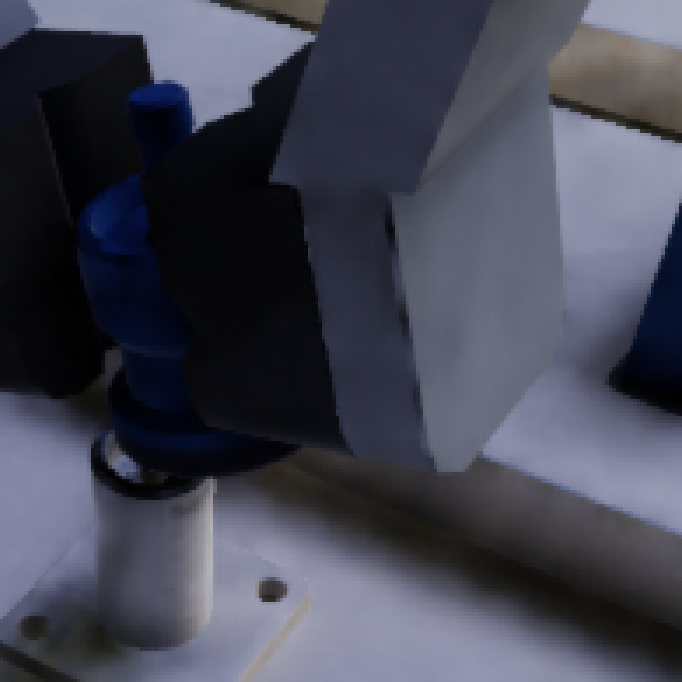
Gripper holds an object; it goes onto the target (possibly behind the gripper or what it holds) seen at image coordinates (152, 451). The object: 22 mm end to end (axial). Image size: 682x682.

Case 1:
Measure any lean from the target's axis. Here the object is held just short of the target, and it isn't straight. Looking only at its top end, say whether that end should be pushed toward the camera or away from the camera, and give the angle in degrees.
Toward the camera, 9°
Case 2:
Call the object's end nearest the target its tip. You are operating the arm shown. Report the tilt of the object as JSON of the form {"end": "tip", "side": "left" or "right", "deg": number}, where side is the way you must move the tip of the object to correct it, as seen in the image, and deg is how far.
{"end": "tip", "side": "left", "deg": 12}
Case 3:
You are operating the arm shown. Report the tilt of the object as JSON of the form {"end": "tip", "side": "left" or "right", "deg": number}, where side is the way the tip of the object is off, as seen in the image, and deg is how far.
{"end": "tip", "side": "right", "deg": 12}
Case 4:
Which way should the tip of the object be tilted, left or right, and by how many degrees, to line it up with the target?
Left, 12 degrees
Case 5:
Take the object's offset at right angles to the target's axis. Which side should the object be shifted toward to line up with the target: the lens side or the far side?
the far side
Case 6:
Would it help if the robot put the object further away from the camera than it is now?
Yes
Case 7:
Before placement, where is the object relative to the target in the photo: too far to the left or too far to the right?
It's too far to the right.
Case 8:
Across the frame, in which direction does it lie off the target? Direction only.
right
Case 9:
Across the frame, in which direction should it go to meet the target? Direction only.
left
